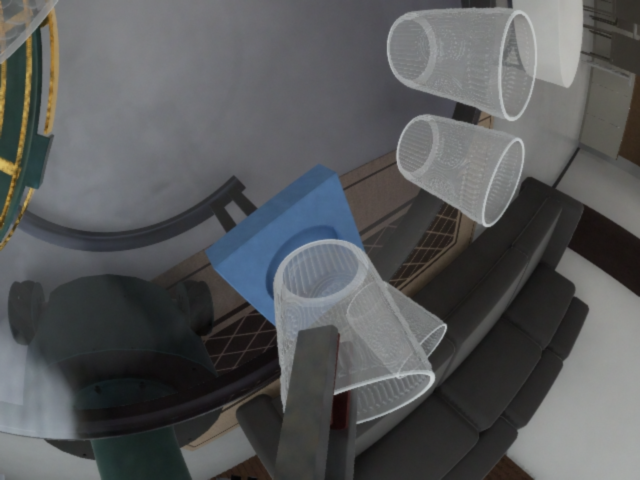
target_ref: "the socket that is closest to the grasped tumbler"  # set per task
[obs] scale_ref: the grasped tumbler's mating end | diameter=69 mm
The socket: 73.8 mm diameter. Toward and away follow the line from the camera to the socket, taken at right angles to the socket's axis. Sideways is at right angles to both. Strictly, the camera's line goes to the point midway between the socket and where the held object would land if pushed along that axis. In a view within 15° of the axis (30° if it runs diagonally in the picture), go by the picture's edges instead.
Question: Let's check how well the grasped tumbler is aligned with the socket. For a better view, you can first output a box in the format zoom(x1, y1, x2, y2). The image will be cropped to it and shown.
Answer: zoom(130, 120, 480, 470)
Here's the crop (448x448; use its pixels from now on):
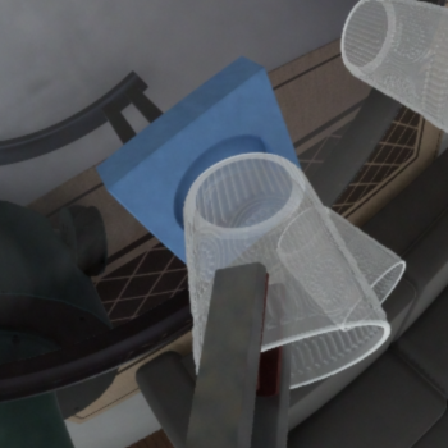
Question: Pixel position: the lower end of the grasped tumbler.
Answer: [245, 196]
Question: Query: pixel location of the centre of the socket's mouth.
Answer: [228, 189]
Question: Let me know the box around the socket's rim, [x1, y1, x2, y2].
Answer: [173, 134, 276, 237]
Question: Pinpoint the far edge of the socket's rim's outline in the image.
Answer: [254, 213]
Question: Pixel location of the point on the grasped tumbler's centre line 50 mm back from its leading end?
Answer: [269, 273]
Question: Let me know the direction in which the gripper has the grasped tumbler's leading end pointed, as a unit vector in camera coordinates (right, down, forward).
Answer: [-0.22, -0.63, 0.74]
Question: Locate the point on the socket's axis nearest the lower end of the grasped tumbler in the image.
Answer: [248, 209]
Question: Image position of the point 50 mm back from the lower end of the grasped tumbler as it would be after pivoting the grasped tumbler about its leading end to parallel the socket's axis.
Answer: [306, 254]
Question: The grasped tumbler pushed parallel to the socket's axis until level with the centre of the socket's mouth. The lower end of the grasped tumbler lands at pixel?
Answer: [224, 176]
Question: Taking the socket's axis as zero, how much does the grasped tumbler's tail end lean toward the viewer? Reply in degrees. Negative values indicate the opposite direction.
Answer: 8
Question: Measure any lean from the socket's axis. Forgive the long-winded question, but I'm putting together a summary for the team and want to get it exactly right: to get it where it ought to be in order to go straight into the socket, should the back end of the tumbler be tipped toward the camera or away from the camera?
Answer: Away
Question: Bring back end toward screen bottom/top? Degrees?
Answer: Toward screen top, 21°
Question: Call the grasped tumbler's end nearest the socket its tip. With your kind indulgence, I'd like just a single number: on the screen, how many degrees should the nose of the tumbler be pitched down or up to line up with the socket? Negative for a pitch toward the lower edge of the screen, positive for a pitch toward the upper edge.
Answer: -21°
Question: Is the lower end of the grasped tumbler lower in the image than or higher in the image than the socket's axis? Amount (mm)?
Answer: Higher, 4 mm
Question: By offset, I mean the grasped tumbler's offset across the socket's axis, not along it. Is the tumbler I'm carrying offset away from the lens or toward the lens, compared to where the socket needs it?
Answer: It's offset toward the lens.
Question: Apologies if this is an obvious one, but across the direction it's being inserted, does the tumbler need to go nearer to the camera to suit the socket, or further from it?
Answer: further
